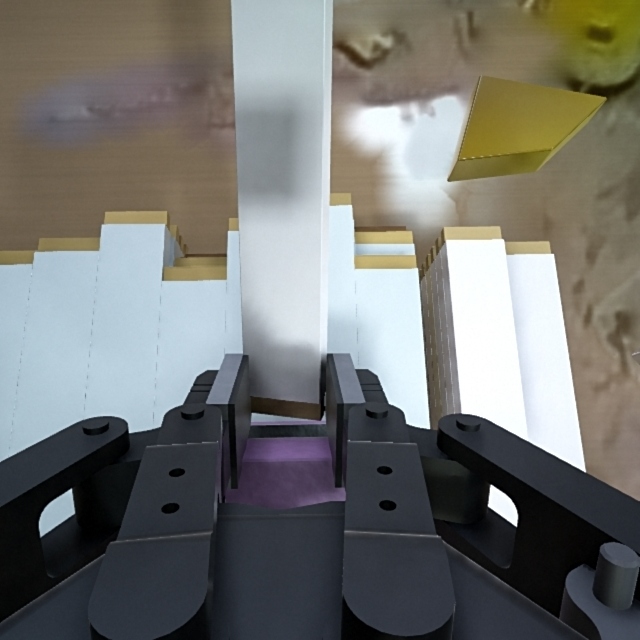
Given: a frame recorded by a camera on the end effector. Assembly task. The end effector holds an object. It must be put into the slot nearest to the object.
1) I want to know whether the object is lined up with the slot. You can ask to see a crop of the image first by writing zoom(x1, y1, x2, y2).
zoom(160, 240, 470, 550)
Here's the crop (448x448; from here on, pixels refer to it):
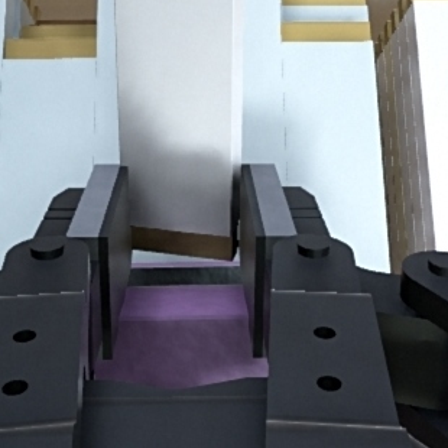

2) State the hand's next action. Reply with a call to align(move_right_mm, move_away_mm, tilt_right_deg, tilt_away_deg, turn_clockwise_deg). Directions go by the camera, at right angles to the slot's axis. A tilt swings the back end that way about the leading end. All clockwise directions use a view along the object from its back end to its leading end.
align(0.2, 0.2, 0, 13, -14)

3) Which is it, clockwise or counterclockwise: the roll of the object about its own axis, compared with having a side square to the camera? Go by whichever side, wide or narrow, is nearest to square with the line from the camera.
Clockwise

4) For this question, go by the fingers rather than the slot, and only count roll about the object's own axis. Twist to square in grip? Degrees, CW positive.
-15°
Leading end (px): [182, 250]
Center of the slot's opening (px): [183, 275]
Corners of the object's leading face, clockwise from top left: [133, 239], [237, 251], [233, 262], [126, 249]
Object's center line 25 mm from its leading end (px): [181, 136]
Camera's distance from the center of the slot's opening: 16.4 cm
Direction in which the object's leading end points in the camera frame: [-0.01, 0.95, 0.31]
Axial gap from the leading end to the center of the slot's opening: 5.4 mm
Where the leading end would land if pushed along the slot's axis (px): [182, 276]
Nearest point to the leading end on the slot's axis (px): [182, 250]
